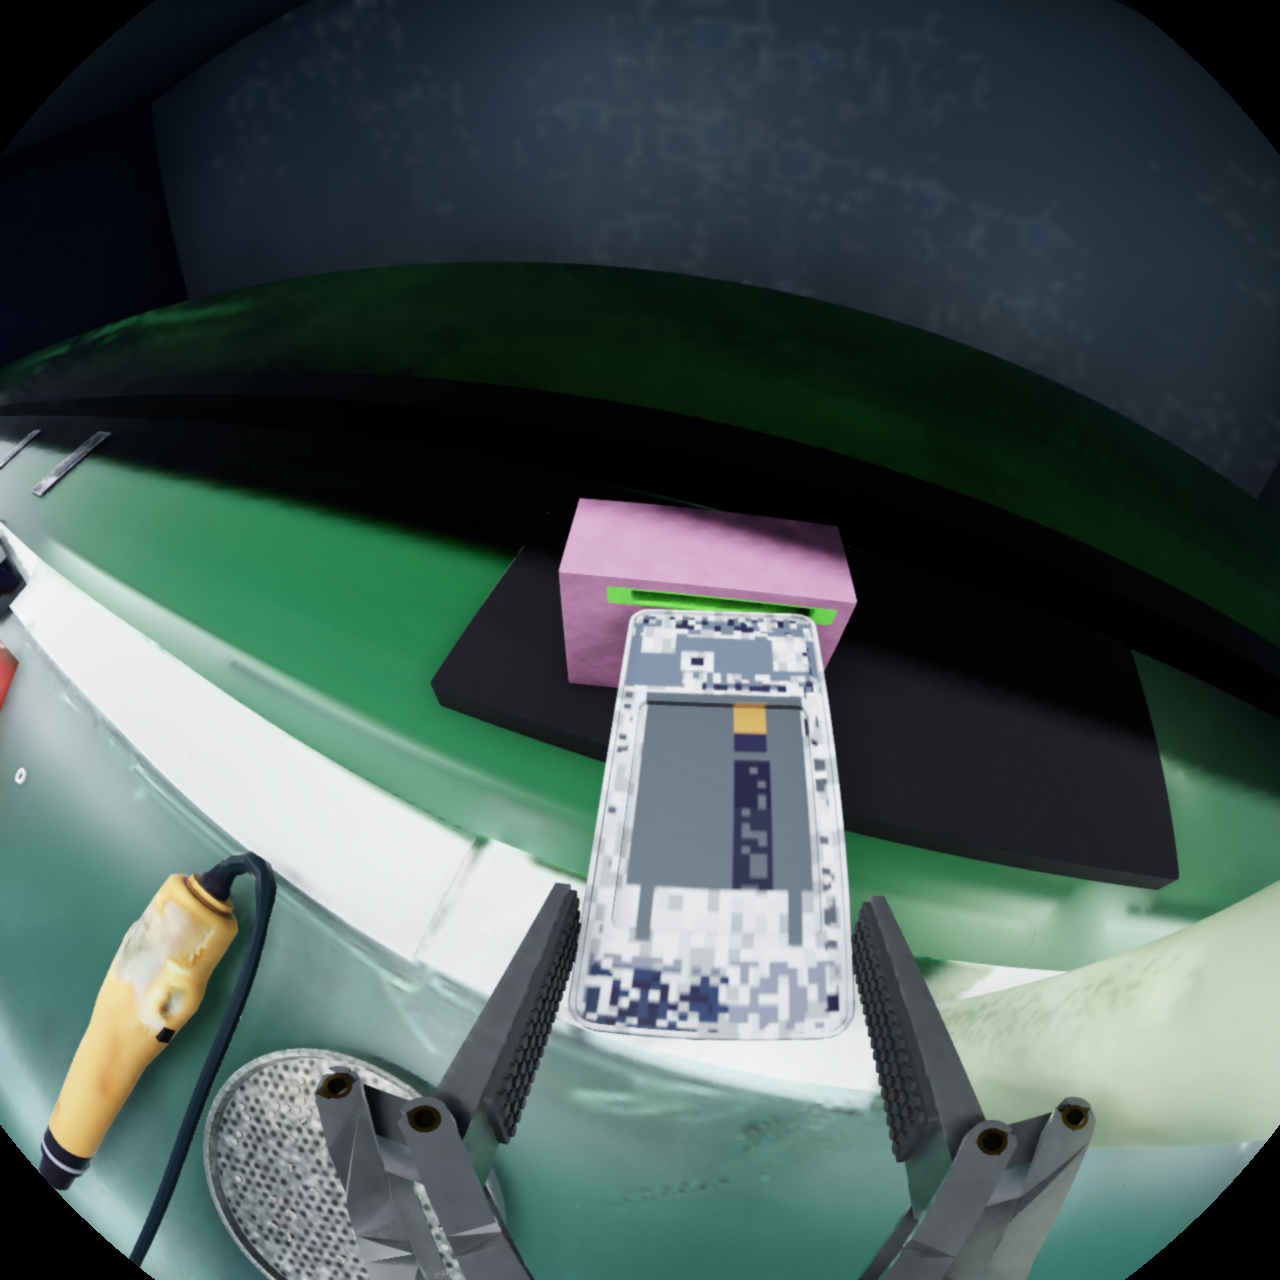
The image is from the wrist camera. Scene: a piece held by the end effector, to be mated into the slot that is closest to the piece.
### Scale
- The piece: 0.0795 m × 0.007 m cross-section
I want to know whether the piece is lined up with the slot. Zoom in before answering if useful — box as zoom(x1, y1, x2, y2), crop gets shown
zoom(420, 450, 1130, 1160)
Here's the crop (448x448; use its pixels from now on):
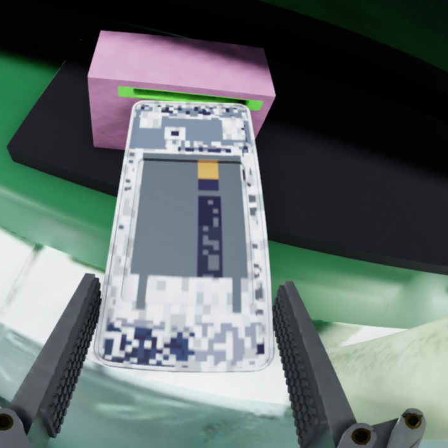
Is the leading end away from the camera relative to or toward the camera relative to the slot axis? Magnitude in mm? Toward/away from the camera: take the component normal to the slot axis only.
Away, 3.9 mm
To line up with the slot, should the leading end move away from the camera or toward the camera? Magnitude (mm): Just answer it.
Toward, 3.9 mm
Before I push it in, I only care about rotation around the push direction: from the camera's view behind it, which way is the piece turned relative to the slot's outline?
Counterclockwise
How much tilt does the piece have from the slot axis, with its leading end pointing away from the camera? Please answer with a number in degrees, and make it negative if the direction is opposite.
+4.2
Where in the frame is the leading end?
[191, 104]
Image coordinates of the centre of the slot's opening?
[191, 98]
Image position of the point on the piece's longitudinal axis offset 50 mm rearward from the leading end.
[191, 163]
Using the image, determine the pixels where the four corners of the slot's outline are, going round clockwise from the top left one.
[133, 88], [249, 100], [246, 108], [132, 96]
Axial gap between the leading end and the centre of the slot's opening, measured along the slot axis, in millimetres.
2.4 mm
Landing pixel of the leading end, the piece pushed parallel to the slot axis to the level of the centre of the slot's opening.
[191, 102]
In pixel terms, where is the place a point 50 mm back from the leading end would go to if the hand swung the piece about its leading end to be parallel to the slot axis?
[191, 166]
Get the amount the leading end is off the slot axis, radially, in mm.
3.9 mm
